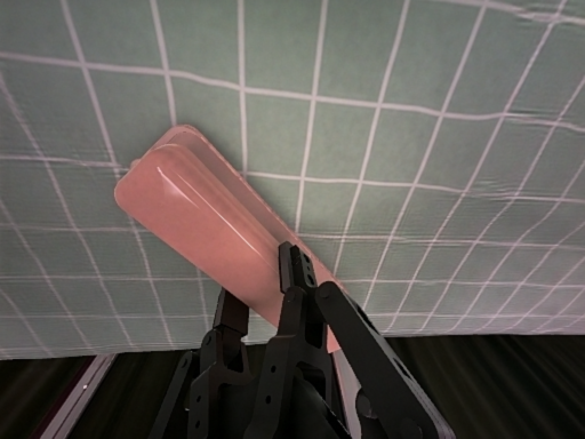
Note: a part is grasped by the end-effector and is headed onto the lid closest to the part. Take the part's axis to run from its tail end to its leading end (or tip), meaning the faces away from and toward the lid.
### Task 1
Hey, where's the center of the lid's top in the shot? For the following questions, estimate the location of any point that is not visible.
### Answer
(265, 249)

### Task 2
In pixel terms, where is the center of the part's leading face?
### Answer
(264, 266)

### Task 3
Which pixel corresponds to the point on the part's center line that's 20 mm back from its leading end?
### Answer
(260, 287)

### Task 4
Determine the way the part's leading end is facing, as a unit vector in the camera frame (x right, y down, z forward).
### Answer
[0.00, -0.50, 0.86]

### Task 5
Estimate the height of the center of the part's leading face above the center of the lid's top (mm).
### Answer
13.1 mm

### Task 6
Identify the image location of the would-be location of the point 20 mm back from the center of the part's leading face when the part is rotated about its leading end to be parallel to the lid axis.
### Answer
(262, 287)

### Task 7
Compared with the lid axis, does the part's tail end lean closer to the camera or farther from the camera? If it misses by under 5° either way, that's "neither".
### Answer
neither

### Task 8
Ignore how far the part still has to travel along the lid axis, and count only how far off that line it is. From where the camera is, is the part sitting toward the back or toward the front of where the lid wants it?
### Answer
back

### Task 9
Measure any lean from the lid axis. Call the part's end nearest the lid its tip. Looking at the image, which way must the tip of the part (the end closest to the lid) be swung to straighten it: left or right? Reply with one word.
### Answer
left

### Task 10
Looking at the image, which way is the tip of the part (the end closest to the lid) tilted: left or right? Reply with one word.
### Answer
right

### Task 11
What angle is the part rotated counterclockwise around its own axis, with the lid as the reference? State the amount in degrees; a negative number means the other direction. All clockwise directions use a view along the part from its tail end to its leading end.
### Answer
0
